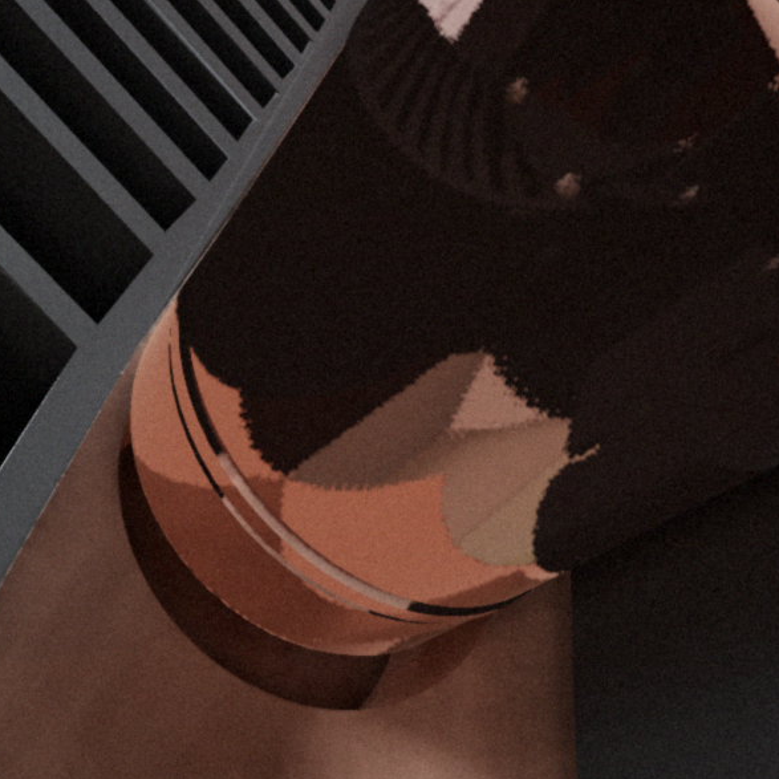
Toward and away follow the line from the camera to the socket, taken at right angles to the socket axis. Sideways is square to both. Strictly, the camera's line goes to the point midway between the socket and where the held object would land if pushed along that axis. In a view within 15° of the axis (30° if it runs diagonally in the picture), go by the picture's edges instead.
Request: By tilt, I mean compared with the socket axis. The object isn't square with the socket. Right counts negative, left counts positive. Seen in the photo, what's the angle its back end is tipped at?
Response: -3.1°

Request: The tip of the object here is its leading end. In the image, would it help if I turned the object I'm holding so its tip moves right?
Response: Yes

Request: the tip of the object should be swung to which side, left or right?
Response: right

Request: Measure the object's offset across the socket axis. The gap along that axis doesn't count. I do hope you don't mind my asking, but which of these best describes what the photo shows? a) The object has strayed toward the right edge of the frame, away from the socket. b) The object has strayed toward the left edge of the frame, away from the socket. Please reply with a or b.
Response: b

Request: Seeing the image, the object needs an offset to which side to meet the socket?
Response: The right

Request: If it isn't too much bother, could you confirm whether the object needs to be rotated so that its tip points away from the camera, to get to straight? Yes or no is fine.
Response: Yes
